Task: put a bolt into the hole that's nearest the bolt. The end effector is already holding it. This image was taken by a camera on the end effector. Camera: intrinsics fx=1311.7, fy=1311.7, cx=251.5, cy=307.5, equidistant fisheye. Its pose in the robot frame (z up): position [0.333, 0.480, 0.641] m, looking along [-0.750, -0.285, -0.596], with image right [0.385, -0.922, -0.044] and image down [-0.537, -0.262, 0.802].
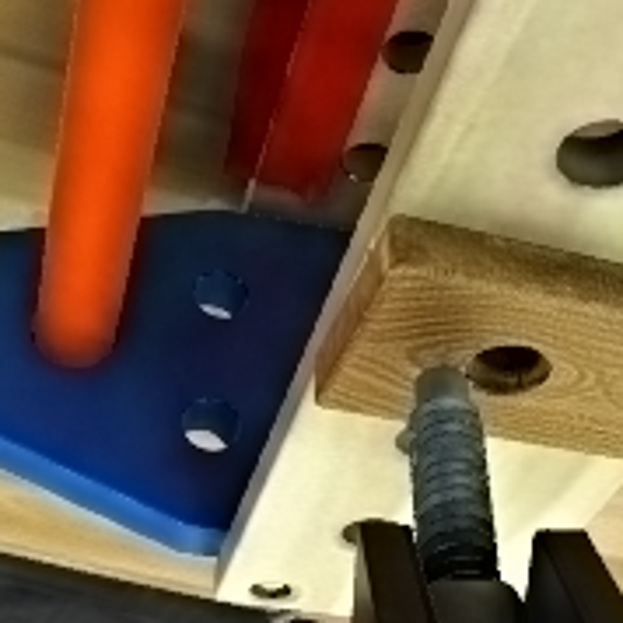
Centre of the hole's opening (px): (507, 371)
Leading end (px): (440, 382)
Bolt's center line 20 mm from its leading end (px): (450, 485)
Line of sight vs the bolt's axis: 47°
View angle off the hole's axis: 56°
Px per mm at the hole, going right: 6.2
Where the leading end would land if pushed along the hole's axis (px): (439, 348)

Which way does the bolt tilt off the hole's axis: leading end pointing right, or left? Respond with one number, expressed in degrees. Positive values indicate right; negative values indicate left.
-3

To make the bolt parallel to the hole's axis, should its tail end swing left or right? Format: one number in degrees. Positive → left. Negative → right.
3

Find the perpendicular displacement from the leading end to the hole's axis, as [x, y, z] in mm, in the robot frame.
[-0.6, -12.9, 0.0]

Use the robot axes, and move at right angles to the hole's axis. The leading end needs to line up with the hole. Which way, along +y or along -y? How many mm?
12.9 mm -y

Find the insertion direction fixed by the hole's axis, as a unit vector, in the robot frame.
[0.00, 0.00, -1.00]

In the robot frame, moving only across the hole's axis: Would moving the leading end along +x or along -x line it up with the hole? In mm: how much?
0.6 mm -x

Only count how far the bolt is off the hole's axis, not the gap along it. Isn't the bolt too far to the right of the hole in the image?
No

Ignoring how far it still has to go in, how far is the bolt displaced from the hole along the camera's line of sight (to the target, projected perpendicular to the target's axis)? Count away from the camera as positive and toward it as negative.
-7.5 mm

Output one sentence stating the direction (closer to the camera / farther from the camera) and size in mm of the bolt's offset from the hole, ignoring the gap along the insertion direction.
The bolt is 7.5 mm closer to the camera.

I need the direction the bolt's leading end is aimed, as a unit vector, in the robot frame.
[-0.16, -0.05, -0.98]

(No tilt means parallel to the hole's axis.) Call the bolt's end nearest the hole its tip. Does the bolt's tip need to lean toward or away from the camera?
It needs to lean toward the camera.

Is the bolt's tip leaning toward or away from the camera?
It's leaning away from the camera.
